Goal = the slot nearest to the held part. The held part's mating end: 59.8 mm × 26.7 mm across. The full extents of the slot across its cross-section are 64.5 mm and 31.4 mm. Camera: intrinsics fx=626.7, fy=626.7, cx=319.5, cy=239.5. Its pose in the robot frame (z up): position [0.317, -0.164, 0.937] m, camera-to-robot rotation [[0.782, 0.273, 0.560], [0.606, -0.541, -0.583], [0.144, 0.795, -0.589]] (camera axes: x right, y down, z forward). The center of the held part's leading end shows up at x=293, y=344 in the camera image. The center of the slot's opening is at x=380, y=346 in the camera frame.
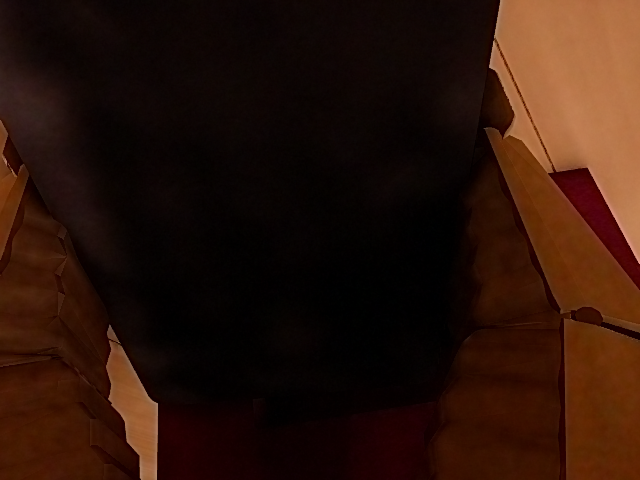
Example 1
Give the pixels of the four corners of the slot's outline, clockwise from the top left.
x=245, y=310, x=491, y=273, x=531, y=385, x=254, y=429

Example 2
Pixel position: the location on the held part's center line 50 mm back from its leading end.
x=264, y=162

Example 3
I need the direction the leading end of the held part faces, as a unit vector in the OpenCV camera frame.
[0.07, 0.71, 0.70]

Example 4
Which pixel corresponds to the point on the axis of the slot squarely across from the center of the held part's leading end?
x=382, y=315

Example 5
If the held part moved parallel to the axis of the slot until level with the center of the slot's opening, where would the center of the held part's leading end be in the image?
x=299, y=374

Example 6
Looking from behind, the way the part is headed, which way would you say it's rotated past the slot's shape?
Clockwise.

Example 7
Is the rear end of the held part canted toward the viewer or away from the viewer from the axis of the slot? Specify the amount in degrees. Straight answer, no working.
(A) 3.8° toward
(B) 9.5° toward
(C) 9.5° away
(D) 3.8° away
C

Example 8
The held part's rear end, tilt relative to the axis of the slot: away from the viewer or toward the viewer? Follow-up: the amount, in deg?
away, 9.5°

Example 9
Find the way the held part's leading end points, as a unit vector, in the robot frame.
[0.64, -0.75, 0.16]

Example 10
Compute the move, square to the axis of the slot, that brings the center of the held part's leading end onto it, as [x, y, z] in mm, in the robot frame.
[15.4, 13.5, -3.8]

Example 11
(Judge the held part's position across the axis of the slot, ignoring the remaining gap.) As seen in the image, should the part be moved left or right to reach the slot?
Right

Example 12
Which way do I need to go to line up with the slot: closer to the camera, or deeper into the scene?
Deeper into the scene.

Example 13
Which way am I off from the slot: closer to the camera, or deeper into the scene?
Closer to the camera.

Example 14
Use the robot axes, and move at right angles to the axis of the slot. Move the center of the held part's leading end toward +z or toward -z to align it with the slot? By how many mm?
-z, 3.8 mm

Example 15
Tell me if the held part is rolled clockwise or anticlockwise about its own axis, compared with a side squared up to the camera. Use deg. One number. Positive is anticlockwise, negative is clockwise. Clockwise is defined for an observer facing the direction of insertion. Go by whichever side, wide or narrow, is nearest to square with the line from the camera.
-5.6

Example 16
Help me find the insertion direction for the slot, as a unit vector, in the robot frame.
[0.66, -0.75, 0.00]
